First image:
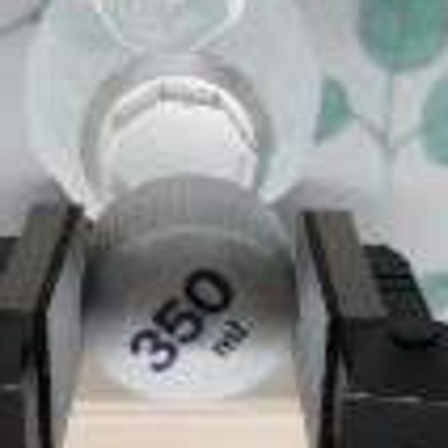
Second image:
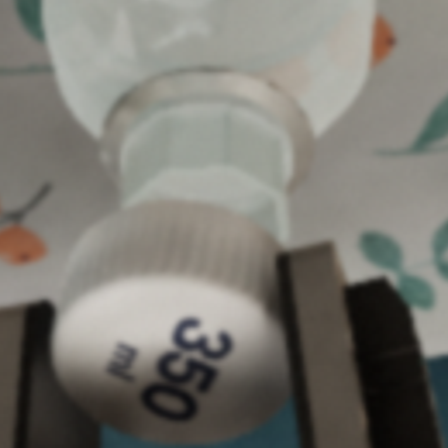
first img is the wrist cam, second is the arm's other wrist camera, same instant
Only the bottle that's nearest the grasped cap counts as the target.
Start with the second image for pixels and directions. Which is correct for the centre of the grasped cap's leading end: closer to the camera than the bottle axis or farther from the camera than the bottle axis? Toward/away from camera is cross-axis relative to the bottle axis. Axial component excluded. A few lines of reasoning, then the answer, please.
The second image: leading end at (182, 289), bottle at (206, 222)
The first image: leading end at (187, 262), bottle at (178, 175)
Let g be the gap along the axis, d the offset away from the second image's camera, and s the offset to the right in the second image
s ≈ -3.0 mm
In the second image it looks 8.6 mm out along the axis: 0.76 g + 0.66 d + 0.01 s = 8.6
In the first image it looks 12.5 mm out along the axis: 0.34 g - 0.87 d - 0.35 s = 12.5
Solving: g = 17.0 mm, d = -6.5 mm
So: closer

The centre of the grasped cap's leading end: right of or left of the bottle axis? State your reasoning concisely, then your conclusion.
Leading end at (182, 289), bottle at (206, 222)
Gap along the axis ≈ 17.0 mm
Pushed straight on, it lands at (185, 191)
Its miss has a component of 21.9 px left
Scale that way ≈ 7.19 px/mm
Offset = 21.9 / 7.19 = 3.0 mm
So: left

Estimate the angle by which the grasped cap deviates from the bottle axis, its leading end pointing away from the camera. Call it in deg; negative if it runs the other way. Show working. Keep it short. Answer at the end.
If it were straight, the grasped cap would be seen about 52° from end-on
It's seen about 43° from end-on
Its back end leans 52 - 43 = 9° closer to the camera, so its leading end points farther from the camera
So: 9
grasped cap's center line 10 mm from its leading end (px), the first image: (189, 304)
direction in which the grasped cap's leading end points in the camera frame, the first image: [-0.04, -0.48, 0.88]
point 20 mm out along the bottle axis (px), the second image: (206, 337)
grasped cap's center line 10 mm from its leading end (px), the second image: (176, 344)
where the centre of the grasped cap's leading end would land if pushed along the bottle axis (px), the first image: (184, 218)
